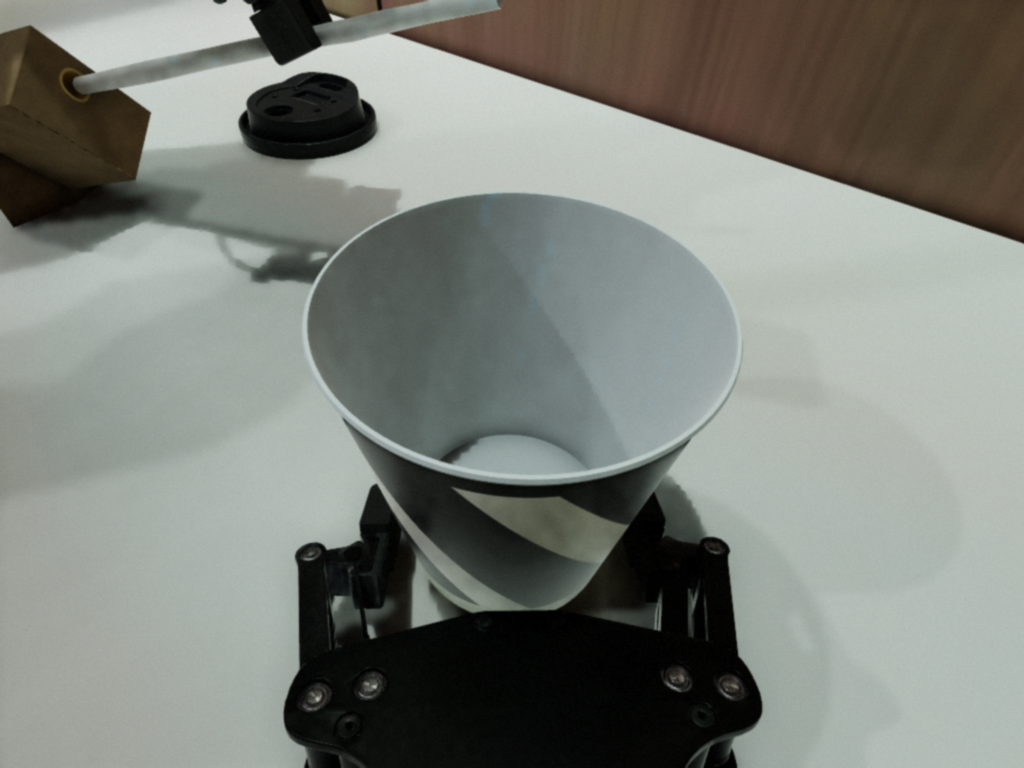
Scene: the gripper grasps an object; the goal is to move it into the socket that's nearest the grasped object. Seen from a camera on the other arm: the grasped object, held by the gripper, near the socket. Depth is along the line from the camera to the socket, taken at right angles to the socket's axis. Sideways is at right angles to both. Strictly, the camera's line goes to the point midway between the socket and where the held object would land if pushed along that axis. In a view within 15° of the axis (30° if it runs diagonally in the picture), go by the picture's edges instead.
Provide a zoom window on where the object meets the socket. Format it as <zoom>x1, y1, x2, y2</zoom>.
<zoom>20, 40, 120, 140</zoom>
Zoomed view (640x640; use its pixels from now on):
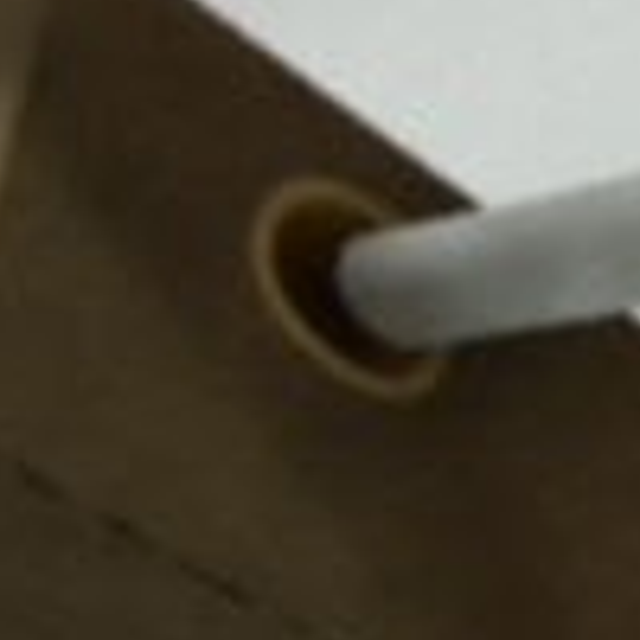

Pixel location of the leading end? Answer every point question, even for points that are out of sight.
[392, 292]

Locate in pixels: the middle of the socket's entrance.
[356, 289]

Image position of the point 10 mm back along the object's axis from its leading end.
[489, 271]

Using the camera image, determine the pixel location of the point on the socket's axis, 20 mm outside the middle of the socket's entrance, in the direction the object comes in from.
[552, 245]

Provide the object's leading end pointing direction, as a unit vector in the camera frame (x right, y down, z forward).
[-0.95, -0.02, 0.31]

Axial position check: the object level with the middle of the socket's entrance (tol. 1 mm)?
yes

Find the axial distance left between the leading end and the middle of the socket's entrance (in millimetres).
0.5

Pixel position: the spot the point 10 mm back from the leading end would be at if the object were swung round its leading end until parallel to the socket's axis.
[488, 270]

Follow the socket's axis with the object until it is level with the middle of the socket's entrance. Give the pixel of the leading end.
[388, 293]

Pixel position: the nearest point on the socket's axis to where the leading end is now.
[360, 288]

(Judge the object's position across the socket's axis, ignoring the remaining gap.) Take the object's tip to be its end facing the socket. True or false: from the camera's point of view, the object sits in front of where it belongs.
False

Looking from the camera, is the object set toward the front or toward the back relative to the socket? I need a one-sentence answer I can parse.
It is set toward the back.

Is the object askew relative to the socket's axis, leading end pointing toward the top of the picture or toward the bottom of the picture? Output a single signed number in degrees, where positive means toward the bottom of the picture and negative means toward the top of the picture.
-0.3

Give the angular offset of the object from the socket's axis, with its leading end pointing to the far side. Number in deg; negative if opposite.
-0.4

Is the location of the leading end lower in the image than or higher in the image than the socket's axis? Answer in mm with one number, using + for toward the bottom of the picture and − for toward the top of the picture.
0.6

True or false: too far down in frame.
True
